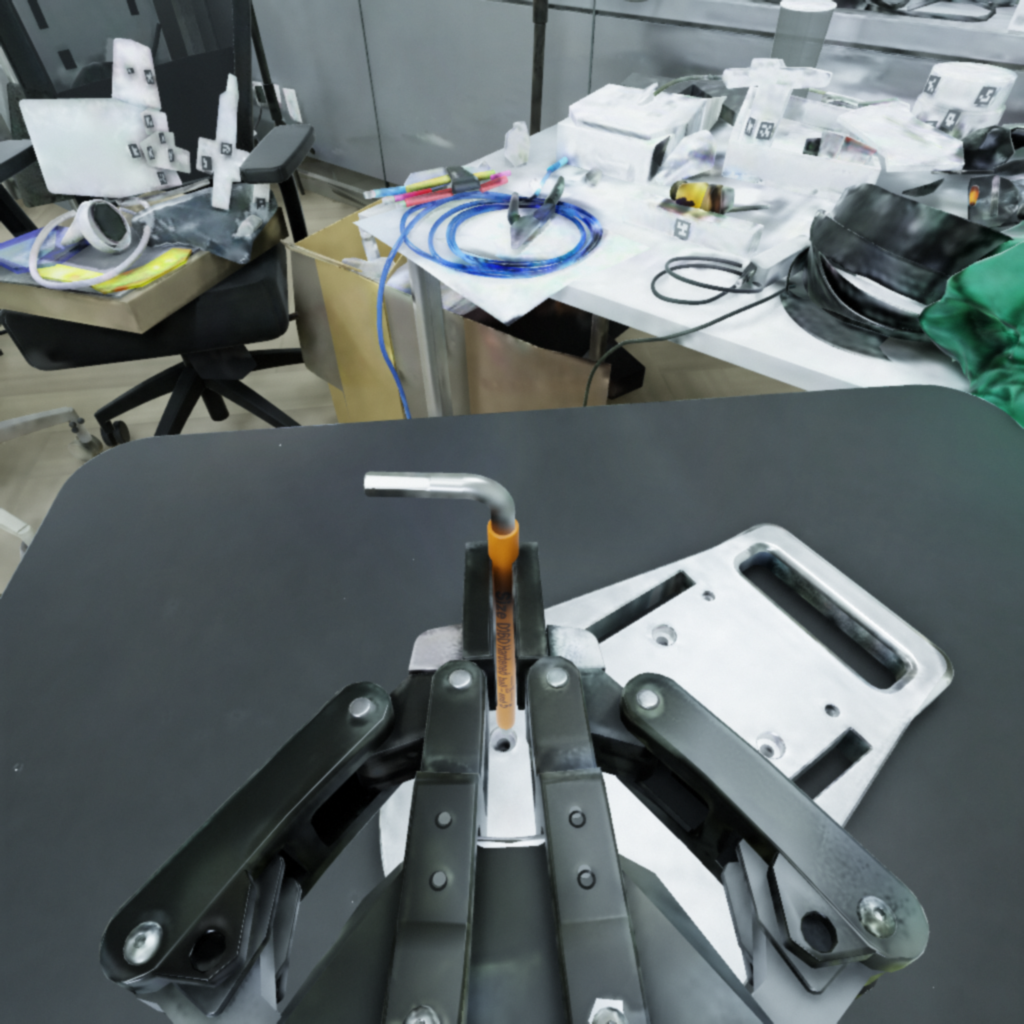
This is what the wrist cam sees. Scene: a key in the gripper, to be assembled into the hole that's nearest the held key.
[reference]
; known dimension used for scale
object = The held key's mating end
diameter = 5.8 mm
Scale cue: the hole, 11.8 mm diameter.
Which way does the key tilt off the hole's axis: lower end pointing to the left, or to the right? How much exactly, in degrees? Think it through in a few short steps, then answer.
Lower end at [505, 730]
50 mm back along its center line: [504, 680]
If it were straight, that would be at [503, 669]
The difference has a component of 1.0 px to the right
At about 2.81 px/mm, that's 1.0 / 2.81 = 0.4 mm
Its top leans asin(0.4 / 50) = 0° that way
=> 0°
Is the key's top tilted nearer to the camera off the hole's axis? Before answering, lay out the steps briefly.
If it were straight, the key would be seen about 24° from end-on
It's seen about 19° from end-on
Its top leans 24 - 19 = 5° nearer to the camera, so its lower end points further from the camera
=> Yes
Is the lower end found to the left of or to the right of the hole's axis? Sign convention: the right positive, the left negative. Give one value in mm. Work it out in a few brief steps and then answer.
Lower end at [505, 730], hole at [503, 739]
Gap along the axis ≈ 31.0 mm
Pushed straight in, it lands at [507, 760]
Its miss has a component of 3.1 px to the right
Scale that way ≈ 2.19 px/mm
Offset = 3.1 / 2.19 = 1.4 mm
=> +1.4
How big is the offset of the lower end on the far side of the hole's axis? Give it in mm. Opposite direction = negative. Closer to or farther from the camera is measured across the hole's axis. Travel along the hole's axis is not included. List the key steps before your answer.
Lower end at [505, 730], hole at [503, 739]
Gap along the axis ≈ 31.0 mm
Pushed straight in, it lands at [507, 760]
Its miss has a component of 21.3 px nearer to the camera
Scale that way ≈ 2.16 px/mm
Offset = 21.3 / 2.16 = 9.9 mm
=> -9.9
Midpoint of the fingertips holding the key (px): [503, 568]
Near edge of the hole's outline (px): [503, 751]
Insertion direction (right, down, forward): [0.01, 0.69, 0.73]
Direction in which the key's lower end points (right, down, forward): [0.00, 0.62, 0.79]
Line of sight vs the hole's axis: 24°
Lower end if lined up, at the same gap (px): [501, 708]
